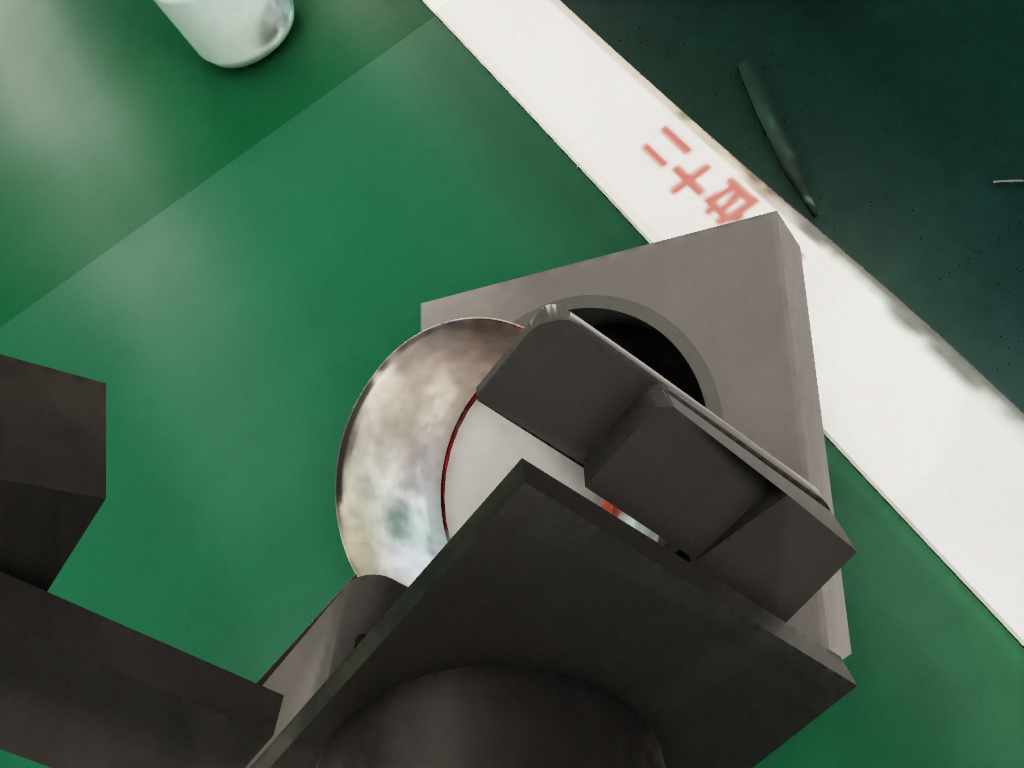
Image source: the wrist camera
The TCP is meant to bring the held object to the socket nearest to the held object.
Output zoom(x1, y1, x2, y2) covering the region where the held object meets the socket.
zoom(310, 148, 930, 768)
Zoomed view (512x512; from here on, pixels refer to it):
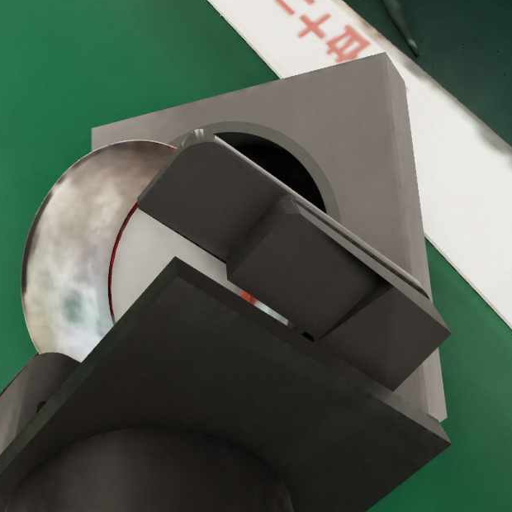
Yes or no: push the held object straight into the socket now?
No. Swing the held object's tail end 7 deg nearer to the camera, pivoting on its leading end. Move the held object 14.9 mm toward the top of the picture and 3.1 mm nearer to the camera. Then push it straight in.
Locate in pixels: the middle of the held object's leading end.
(192, 277)
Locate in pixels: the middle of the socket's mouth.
(216, 240)
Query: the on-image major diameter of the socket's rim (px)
226 px
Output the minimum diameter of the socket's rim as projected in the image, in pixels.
203 px
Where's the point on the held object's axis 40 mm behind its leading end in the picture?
(115, 265)
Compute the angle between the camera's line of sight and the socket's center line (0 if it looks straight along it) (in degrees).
29 deg
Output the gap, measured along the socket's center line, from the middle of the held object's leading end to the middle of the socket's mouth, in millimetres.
6.6 mm
